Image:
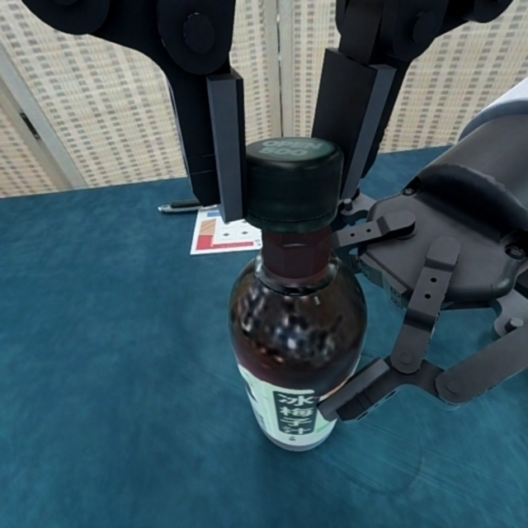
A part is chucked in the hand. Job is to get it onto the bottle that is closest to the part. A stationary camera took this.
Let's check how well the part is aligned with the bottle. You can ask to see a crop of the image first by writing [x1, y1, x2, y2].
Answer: [160, 140, 350, 330]
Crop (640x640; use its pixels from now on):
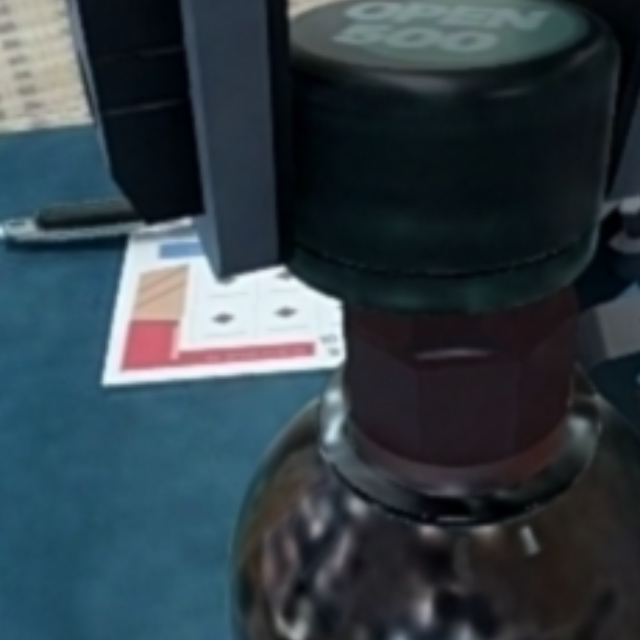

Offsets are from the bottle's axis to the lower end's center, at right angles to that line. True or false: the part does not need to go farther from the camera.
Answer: False

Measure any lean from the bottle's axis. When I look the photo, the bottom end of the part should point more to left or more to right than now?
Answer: right

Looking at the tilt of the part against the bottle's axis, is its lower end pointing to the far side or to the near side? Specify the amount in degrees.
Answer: 10° to the near side

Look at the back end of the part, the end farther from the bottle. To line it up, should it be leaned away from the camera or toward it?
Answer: Toward it

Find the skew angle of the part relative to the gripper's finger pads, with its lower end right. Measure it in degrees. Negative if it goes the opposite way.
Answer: 0

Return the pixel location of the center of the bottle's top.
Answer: (454, 287)

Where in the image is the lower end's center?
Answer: (433, 236)

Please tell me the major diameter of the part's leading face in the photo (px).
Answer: 319

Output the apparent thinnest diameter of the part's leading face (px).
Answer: 144

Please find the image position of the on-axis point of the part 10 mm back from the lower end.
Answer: (435, 132)

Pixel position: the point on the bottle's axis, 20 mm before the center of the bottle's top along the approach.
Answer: (453, 102)

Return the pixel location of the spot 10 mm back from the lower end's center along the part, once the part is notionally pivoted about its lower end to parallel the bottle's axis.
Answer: (430, 141)

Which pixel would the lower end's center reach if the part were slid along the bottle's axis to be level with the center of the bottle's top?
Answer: (435, 294)
